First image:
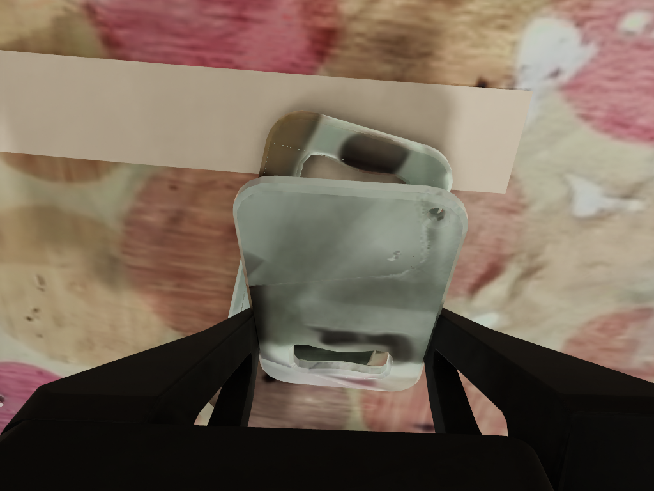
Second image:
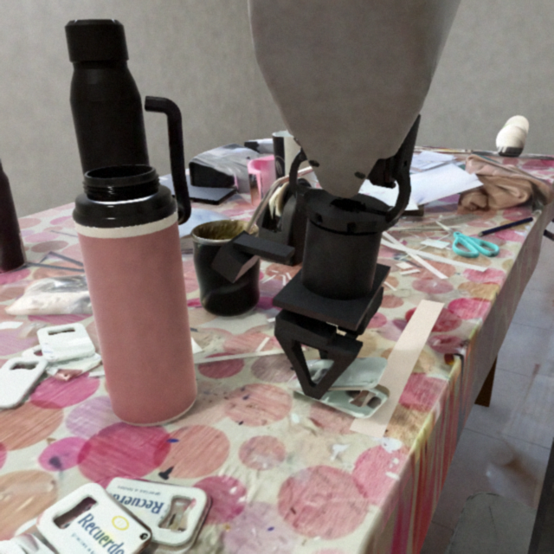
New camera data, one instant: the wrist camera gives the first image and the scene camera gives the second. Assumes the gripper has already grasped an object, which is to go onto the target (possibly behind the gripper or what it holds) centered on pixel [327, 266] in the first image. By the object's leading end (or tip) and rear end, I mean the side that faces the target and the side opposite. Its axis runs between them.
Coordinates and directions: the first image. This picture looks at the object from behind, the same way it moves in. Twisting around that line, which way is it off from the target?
Counterclockwise.
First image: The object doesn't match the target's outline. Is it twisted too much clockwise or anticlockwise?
anticlockwise
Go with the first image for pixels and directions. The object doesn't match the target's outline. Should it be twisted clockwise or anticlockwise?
clockwise
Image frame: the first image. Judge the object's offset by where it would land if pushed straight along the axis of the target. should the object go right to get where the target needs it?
no
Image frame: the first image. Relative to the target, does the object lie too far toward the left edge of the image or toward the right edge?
It lies too far toward the right edge.
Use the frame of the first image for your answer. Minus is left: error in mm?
5.5 mm
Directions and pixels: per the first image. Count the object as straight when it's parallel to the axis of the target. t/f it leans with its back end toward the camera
false
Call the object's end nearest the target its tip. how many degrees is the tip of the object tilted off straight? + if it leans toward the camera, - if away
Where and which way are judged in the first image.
+16°
